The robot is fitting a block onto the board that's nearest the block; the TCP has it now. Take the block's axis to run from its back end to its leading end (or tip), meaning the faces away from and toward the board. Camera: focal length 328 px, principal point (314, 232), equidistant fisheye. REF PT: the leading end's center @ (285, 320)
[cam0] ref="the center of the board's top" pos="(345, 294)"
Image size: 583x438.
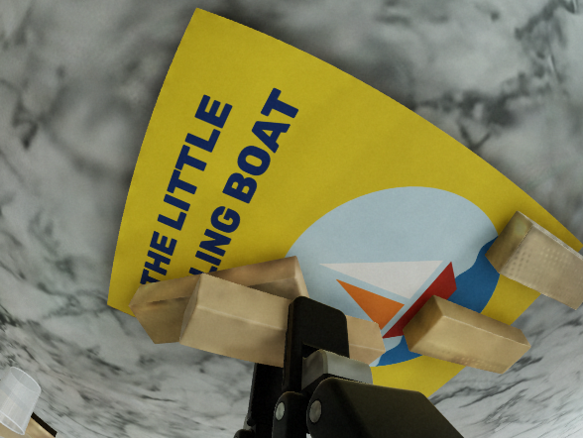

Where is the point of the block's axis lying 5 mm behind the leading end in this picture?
(285, 330)
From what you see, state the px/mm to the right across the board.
2.3
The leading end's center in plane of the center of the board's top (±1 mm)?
no
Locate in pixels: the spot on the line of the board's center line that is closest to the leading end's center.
(349, 319)
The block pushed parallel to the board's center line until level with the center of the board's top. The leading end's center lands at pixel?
(286, 294)
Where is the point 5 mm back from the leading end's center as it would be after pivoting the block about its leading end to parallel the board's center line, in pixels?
(284, 329)
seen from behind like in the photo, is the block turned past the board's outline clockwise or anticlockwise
clockwise
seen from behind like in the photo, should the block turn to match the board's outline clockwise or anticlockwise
anticlockwise
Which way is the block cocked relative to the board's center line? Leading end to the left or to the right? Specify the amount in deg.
left, 4 deg
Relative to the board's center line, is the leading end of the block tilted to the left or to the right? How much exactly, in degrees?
left, 4 deg
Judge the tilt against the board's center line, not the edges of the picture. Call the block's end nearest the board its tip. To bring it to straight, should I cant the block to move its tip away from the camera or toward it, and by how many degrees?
Tip away from the camera, 10°
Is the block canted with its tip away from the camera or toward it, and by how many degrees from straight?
Tip toward the camera, 10°
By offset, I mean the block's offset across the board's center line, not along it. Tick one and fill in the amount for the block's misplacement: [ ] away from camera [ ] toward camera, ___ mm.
Toward camera, 1.4 mm
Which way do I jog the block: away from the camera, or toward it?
away
